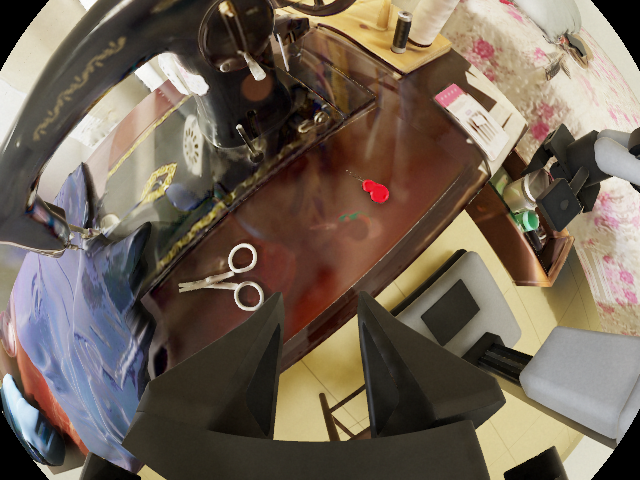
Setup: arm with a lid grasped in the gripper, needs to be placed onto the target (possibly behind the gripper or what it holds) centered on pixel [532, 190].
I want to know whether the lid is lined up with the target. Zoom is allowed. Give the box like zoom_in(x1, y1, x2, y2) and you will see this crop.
zoom_in(480, 150, 580, 250)
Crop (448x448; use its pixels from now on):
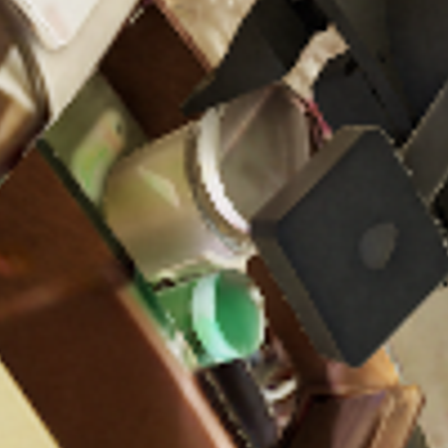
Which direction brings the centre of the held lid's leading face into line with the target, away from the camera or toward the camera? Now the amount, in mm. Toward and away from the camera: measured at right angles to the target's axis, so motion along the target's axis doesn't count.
Hard to tell from this view: probably between 2.0 mm toward and 10.0 mm away. I'd look again from closer, or from another side.
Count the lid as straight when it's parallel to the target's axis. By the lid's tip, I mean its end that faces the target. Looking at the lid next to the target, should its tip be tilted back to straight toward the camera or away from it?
Its tip should be tilted back toward the camera.
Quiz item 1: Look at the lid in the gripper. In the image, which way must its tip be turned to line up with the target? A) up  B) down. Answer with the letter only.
B
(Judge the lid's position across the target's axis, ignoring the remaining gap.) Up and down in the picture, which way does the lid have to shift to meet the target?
Down
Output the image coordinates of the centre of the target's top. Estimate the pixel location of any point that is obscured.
[234, 183]
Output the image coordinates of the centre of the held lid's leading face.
[259, 158]
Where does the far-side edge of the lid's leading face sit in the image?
[310, 138]
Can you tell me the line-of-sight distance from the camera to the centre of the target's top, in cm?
43.0 cm
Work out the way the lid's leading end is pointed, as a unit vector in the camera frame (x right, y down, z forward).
[0.26, -0.07, 0.96]
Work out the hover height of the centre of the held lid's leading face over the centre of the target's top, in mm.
16.0 mm
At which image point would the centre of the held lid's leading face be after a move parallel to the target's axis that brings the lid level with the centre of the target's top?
[228, 173]
